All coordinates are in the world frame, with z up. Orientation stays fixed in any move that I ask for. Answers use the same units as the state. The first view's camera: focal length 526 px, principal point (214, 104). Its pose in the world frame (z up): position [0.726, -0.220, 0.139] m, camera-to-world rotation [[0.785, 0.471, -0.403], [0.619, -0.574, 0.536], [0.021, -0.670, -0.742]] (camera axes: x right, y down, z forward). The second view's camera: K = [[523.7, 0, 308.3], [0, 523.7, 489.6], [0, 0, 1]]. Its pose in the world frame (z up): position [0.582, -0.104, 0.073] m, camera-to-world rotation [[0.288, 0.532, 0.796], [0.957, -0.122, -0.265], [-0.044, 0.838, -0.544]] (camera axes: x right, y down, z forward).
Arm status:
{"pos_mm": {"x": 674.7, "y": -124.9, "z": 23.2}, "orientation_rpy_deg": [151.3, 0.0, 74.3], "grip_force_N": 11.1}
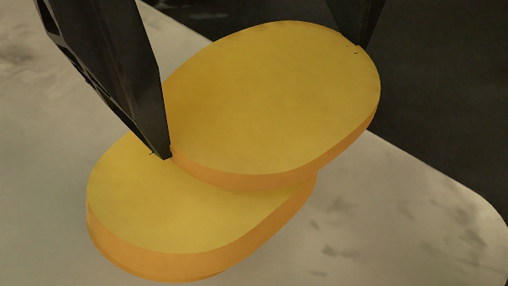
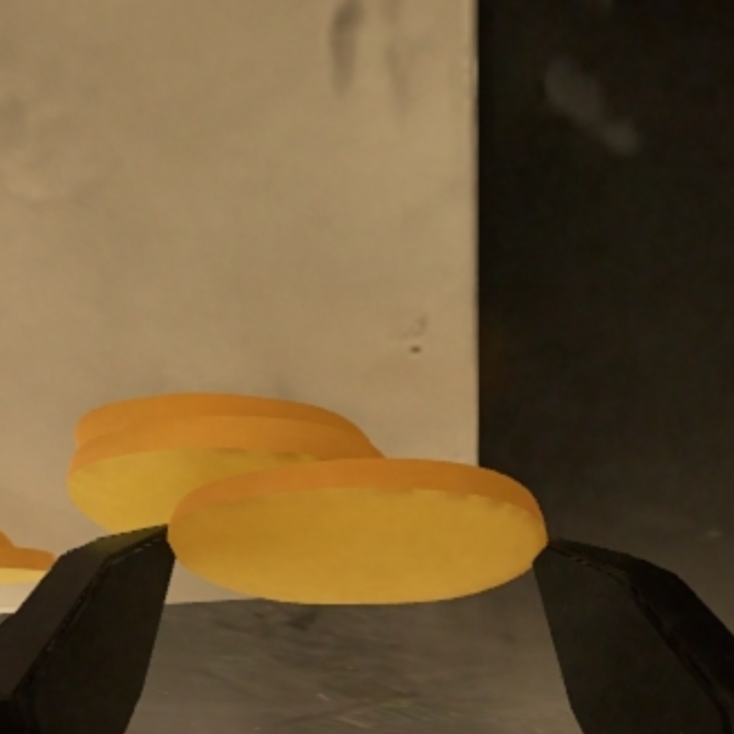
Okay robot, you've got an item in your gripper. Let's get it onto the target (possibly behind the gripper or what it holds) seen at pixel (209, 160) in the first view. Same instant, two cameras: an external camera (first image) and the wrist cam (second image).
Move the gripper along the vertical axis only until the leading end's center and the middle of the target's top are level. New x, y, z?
{"x": 674.7, "y": -124.9, "z": 17.8}
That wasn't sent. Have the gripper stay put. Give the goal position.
{"x": 674.7, "y": -124.9, "z": 23.2}
